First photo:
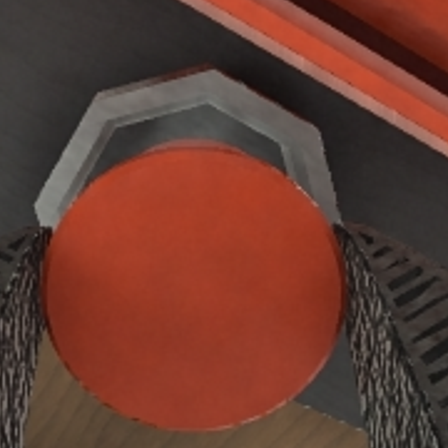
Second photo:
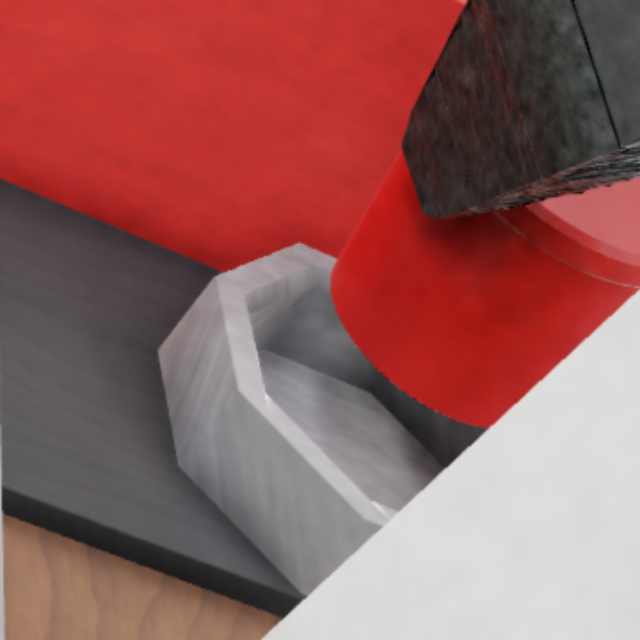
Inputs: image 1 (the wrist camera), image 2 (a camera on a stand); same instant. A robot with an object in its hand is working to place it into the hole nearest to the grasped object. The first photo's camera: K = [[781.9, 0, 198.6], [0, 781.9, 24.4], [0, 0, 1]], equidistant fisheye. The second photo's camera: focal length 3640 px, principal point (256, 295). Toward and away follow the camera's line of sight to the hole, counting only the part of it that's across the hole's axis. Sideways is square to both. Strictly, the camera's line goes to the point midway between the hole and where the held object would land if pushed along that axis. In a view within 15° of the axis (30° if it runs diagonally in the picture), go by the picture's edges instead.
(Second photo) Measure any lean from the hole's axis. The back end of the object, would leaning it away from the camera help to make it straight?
Yes

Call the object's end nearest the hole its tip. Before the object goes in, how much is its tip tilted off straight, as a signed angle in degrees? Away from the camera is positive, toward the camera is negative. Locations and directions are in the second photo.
+3°

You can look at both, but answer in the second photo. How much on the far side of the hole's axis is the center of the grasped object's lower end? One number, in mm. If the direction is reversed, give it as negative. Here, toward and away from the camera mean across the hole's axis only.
+0.7

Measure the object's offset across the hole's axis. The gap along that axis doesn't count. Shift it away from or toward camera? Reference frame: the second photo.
Toward
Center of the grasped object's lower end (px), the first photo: (193, 230)
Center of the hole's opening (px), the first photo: (191, 225)
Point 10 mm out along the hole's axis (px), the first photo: (194, 241)
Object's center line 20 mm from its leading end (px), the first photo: (193, 268)
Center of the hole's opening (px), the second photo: (401, 403)
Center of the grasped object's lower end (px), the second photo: (436, 336)
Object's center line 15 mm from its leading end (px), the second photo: (500, 255)
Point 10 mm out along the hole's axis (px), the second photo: (445, 349)
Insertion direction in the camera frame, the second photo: [-0.54, 0.69, 0.48]
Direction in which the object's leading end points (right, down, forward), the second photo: [-0.50, 0.69, 0.52]
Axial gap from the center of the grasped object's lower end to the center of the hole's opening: 10.3 mm
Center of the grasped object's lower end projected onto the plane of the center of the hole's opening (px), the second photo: (391, 391)
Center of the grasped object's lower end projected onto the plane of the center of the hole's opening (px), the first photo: (190, 215)

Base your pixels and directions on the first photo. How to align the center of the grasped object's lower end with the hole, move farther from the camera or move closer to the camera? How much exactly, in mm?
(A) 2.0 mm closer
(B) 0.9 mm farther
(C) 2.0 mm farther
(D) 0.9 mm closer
C
